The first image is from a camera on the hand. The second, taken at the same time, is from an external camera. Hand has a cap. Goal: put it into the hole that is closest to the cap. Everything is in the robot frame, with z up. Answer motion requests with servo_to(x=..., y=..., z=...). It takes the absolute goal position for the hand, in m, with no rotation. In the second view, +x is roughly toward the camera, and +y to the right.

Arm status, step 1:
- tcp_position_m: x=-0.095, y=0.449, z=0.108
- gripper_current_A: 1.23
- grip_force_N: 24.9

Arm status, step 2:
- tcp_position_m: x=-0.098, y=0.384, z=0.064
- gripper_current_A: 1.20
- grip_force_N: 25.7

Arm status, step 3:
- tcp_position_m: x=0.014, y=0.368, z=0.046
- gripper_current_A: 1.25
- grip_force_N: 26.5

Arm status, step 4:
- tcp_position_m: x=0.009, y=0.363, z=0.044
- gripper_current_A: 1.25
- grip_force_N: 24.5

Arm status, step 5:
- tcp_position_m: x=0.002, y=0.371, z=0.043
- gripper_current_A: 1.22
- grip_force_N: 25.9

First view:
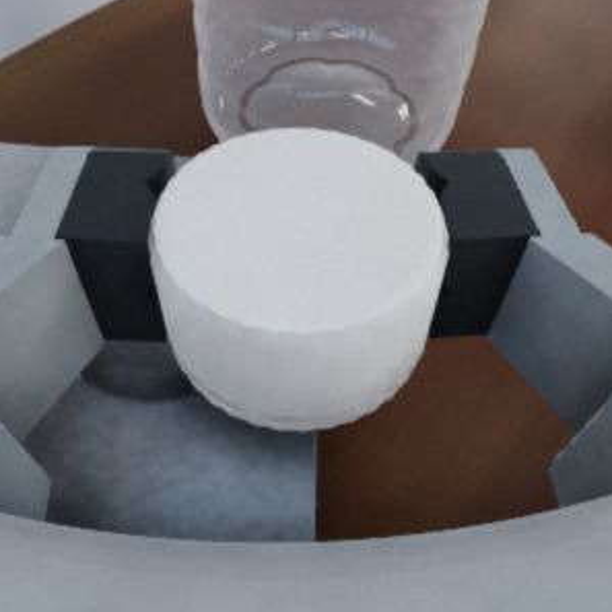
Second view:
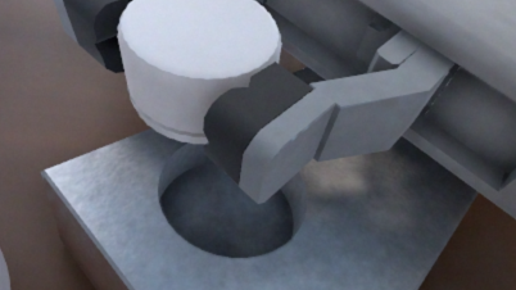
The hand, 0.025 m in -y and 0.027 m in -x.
servo_to(x=-0.025, y=0.346, z=0.043)
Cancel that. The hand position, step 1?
x=-0.095, y=0.449, z=0.108
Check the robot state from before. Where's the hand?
x=0.002, y=0.371, z=0.043
